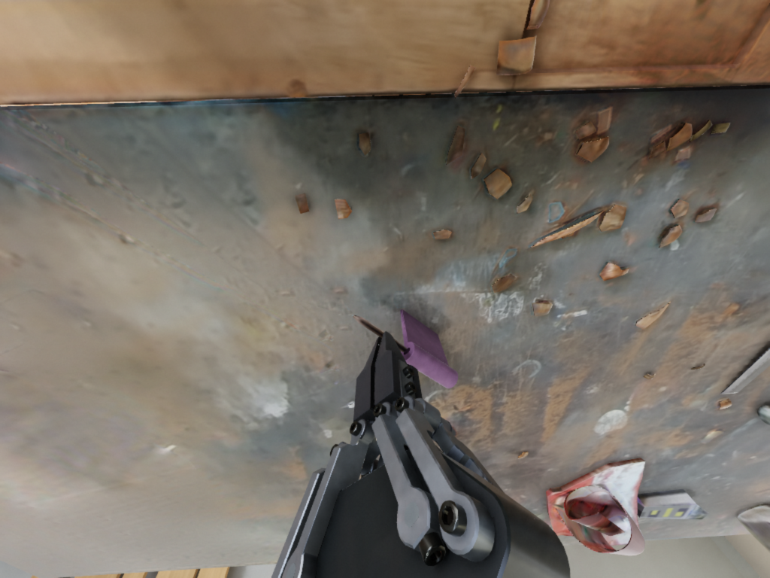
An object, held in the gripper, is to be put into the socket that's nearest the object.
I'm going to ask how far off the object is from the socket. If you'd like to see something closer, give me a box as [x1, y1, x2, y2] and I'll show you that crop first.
[350, 290, 450, 390]
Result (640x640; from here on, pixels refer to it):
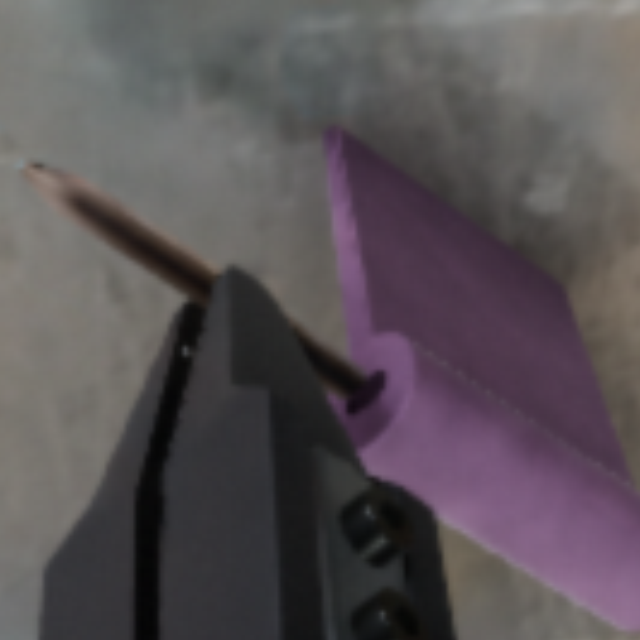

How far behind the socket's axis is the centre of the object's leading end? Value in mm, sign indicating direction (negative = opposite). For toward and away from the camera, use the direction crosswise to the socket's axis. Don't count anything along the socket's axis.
2.4

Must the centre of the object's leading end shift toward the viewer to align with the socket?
Yes

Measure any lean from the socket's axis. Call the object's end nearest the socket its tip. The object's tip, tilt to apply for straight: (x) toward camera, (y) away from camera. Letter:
x
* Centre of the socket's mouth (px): [366, 392]
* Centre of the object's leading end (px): [354, 385]
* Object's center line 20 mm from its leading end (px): [218, 295]
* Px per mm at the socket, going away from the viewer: 5.0
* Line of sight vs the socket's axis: 58.3°
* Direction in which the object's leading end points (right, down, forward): [0.74, 0.56, 0.38]

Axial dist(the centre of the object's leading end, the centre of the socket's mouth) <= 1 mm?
Yes
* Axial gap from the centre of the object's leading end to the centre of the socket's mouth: 0.2 mm
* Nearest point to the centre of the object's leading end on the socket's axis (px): [365, 391]
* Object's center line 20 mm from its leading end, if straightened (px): [213, 295]
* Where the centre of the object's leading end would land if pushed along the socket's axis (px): [355, 386]
